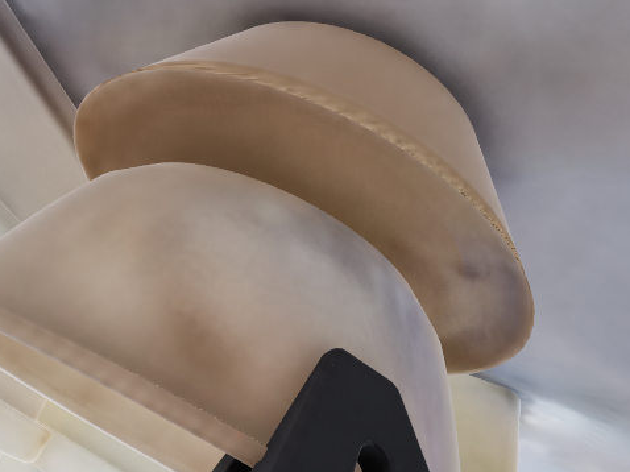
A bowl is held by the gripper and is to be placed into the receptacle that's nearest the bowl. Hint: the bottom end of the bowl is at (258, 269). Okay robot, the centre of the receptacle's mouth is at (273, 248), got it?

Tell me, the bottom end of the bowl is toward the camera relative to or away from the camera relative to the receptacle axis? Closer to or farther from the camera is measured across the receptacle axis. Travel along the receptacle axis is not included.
Away

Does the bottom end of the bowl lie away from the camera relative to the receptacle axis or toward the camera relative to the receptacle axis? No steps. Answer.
Away

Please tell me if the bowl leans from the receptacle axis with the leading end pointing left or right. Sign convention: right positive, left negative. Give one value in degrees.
-1.4

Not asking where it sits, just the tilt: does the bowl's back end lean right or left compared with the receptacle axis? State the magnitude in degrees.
Right, 1.4°
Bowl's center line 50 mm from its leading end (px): (180, 430)
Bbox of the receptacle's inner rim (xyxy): [81, 70, 528, 367]
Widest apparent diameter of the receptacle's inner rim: 488 px
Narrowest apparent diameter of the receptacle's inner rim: 221 px
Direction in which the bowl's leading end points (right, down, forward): [0.43, -0.74, 0.52]
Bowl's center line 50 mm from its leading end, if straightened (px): (176, 428)
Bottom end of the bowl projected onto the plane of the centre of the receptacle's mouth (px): (262, 261)
